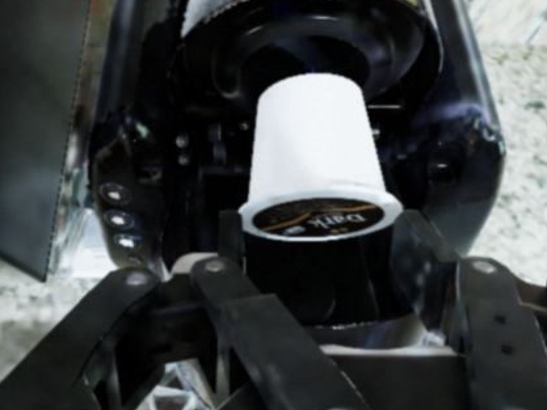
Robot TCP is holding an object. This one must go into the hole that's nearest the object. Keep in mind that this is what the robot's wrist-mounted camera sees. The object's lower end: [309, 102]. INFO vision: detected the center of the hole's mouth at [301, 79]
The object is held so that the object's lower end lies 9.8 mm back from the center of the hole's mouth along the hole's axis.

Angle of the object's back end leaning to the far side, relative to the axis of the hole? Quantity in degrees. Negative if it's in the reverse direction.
3

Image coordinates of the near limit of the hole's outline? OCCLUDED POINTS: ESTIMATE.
[298, 36]

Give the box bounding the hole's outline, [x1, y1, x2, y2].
[236, 35, 369, 114]

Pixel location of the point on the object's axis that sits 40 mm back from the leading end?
[316, 210]

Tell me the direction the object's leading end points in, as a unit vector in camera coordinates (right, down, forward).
[0.00, -0.94, 0.35]

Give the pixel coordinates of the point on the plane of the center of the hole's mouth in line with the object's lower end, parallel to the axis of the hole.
[307, 79]

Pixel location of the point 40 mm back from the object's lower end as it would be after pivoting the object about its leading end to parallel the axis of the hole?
[316, 208]

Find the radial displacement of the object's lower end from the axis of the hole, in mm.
2.2 mm
